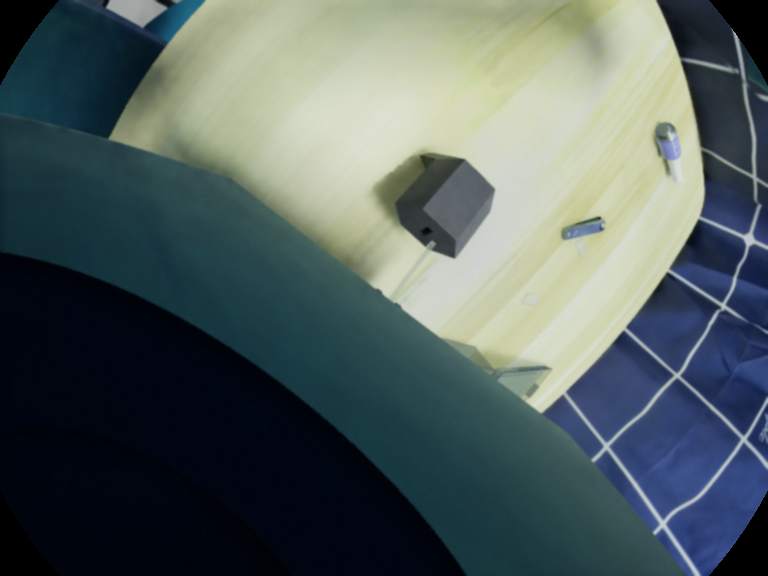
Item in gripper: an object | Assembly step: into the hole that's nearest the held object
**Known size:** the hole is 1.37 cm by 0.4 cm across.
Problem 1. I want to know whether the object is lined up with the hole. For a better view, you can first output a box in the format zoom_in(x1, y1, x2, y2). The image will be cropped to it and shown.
zoom_in(370, 210, 480, 320)
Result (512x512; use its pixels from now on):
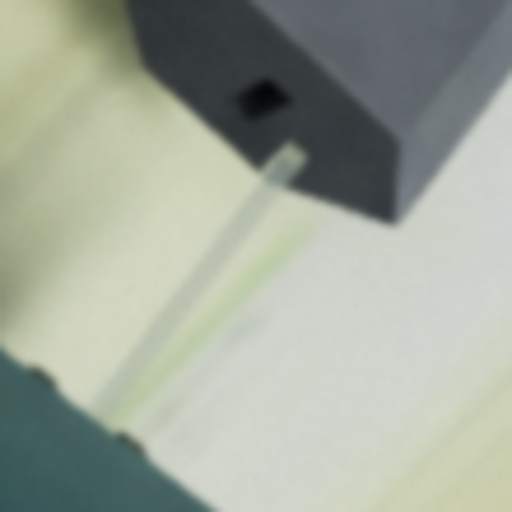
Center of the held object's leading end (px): [292, 155]
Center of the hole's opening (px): [259, 100]
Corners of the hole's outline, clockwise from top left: [226, 99], [267, 77], [294, 102], [251, 121]
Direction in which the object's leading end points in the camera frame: [0.61, -0.79, 0.00]
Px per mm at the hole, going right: 8.8
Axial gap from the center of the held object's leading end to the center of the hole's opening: 3 mm
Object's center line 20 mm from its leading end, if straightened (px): [185, 288]
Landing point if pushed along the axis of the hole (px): [305, 138]
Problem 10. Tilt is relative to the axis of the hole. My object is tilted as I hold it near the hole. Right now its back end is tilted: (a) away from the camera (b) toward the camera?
a
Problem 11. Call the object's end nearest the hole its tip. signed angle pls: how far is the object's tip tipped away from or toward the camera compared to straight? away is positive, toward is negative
-8°
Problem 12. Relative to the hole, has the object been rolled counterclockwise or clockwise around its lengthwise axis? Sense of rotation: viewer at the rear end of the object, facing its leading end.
Counterclockwise
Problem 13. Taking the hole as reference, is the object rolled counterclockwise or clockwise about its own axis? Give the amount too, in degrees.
11 degrees counterclockwise
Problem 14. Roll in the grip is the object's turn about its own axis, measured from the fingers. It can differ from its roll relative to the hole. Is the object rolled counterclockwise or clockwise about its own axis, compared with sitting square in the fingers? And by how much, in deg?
9 degrees counterclockwise
